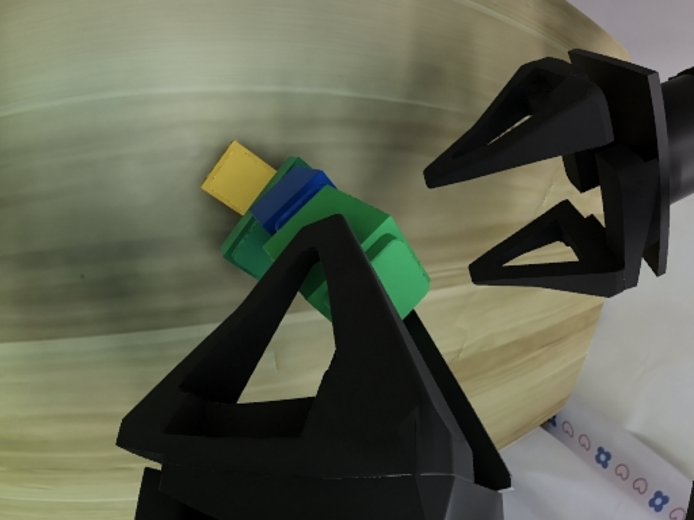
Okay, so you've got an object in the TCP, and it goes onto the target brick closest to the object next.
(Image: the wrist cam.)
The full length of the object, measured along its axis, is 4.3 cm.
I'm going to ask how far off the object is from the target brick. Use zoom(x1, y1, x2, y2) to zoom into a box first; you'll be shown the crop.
zoom(210, 140, 420, 350)
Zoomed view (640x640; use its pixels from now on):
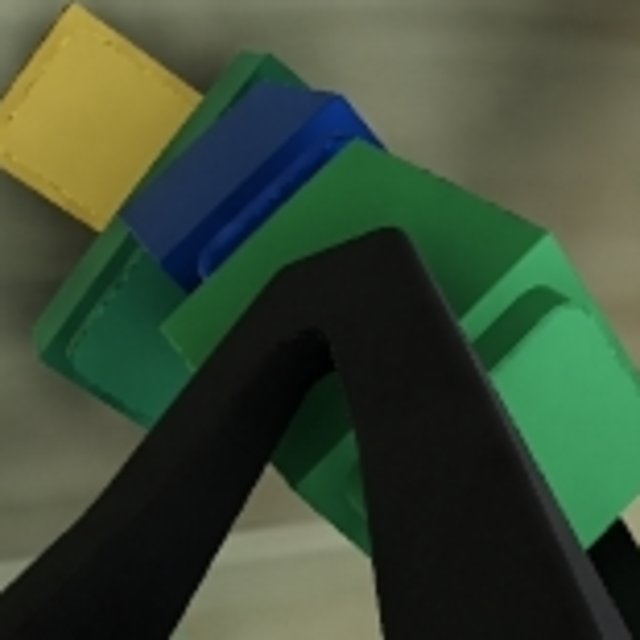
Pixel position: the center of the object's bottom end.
[331, 313]
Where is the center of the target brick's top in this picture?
[339, 270]
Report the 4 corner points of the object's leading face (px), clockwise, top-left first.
[156, 325], [353, 133], [482, 304], [312, 473]
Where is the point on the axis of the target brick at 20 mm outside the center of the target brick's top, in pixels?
[399, 309]
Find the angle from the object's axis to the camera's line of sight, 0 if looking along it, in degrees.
34°
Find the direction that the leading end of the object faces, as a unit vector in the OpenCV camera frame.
[-0.50, -0.40, 0.77]
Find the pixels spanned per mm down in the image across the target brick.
7.6
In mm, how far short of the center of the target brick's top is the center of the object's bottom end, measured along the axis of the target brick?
5.1 mm
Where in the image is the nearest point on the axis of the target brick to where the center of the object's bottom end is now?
[353, 279]
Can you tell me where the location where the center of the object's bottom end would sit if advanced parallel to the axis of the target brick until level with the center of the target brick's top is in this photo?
[318, 303]
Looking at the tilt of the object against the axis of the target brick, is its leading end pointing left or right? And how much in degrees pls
left, 7°
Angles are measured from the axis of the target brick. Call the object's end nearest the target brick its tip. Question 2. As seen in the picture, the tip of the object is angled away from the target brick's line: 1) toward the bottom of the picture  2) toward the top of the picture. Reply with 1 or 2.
2
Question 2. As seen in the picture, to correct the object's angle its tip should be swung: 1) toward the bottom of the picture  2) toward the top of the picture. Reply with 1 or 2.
1
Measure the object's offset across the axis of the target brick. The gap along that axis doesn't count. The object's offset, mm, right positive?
-2.9 mm
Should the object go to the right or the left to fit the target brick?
It should go to the right.
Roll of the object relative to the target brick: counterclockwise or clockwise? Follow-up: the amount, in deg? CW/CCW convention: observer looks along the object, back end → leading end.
0°
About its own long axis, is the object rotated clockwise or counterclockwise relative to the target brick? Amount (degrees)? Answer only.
0°
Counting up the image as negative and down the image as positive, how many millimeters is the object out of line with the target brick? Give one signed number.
+4.0 mm
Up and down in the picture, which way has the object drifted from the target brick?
Down
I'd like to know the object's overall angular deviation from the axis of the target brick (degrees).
10°
